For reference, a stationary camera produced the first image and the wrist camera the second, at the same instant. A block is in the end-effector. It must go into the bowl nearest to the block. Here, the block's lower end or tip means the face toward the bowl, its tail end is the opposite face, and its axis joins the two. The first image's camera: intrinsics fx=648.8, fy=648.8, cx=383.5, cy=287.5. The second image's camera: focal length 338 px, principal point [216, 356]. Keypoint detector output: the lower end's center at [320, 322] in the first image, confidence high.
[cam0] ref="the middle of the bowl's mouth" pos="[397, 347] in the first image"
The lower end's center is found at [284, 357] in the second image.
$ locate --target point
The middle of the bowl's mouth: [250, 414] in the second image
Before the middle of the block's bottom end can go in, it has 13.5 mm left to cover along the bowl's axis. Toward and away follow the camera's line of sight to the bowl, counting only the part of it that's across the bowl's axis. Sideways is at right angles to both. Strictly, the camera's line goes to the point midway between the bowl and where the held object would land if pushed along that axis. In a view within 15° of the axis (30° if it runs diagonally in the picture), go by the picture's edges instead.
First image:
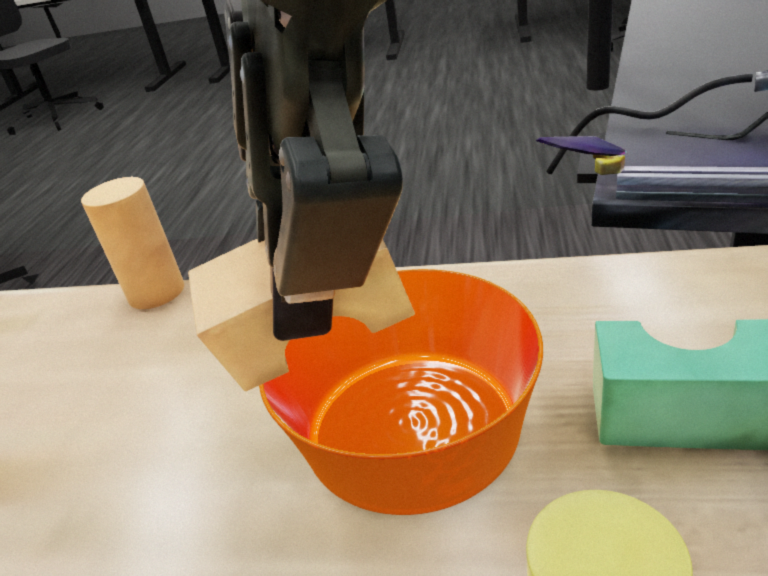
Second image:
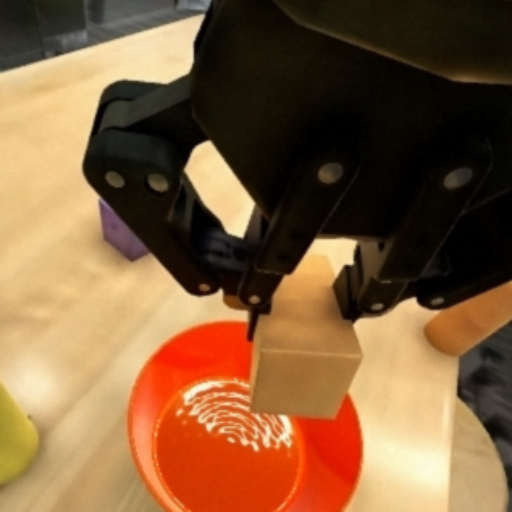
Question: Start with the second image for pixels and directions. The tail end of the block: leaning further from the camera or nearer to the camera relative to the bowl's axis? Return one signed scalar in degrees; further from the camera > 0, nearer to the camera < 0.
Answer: 6
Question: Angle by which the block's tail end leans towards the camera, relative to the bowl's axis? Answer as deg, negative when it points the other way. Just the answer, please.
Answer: -6
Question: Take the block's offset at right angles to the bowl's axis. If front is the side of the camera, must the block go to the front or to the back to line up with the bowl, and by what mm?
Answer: To the front, 31.7 mm.
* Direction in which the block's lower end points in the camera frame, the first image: [0.29, 0.66, 0.70]
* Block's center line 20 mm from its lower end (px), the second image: [292, 327]
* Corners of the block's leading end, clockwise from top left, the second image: [248, 311], [310, 315], [334, 420], [249, 414]
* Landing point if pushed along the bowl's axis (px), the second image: [276, 370]
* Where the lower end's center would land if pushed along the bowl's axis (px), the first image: [326, 346]
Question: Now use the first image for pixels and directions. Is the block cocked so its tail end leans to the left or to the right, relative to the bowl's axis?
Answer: Left
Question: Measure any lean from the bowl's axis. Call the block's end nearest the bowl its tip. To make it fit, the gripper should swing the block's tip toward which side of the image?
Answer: Left
